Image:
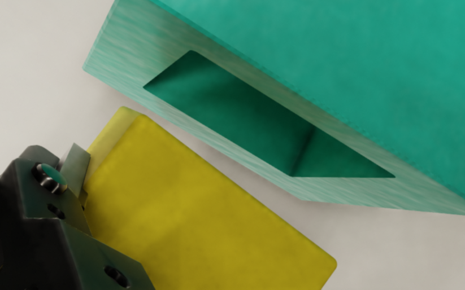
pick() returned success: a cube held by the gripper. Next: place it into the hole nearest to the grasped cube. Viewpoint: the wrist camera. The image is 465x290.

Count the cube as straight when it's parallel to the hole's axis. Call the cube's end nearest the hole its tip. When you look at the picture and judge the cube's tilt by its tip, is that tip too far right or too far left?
The tip is too far right.
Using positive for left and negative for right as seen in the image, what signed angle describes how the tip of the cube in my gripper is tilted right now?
-9°
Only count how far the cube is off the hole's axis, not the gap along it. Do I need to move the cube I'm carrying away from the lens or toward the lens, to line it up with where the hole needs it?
I need to move it away from the lens.
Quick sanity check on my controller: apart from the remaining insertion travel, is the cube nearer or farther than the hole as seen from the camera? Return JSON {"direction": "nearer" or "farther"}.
{"direction": "nearer"}
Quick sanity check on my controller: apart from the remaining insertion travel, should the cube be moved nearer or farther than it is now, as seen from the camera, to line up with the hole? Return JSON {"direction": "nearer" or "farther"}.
{"direction": "farther"}
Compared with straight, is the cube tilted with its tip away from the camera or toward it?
It's tilted with its tip toward the camera.
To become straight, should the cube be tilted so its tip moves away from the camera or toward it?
It should be tilted so its tip moves away from the camera.
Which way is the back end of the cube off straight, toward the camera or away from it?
Away from the camera, by 7°.
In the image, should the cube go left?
No
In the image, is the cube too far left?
Yes
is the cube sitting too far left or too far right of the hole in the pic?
too far left
